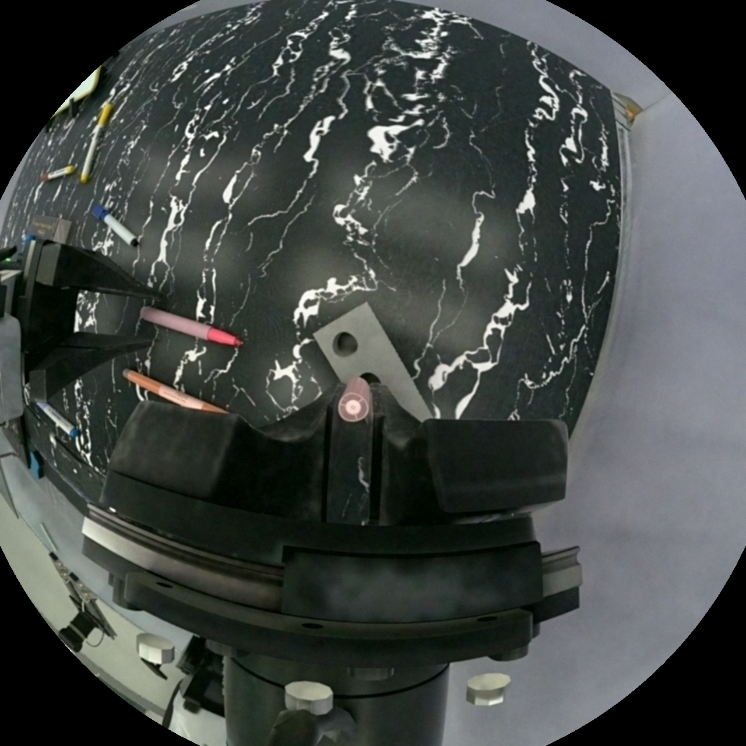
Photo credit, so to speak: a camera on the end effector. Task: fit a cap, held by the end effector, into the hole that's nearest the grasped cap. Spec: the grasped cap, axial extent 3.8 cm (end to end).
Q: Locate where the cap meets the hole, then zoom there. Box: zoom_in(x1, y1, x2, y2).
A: zoom_in(300, 350, 400, 450)
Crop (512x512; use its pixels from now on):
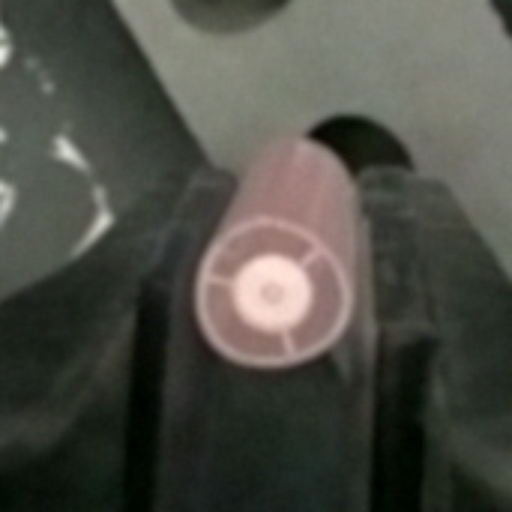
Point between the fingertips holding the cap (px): (294, 142)
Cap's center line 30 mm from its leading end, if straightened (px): (278, 267)
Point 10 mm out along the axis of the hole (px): (350, 197)

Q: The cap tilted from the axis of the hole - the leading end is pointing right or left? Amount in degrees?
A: Left, 0.1°

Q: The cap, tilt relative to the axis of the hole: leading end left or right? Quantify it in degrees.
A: Left, 0.1°
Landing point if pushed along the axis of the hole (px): (300, 181)
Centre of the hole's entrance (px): (351, 178)

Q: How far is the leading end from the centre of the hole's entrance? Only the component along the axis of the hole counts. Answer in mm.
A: Hard to tell from nearly end-on: roughly 0 to 10 mm. A look from the side would help.
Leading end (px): (297, 193)
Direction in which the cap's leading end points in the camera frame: [0.00, -0.16, 0.99]
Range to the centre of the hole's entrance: 16.0 cm
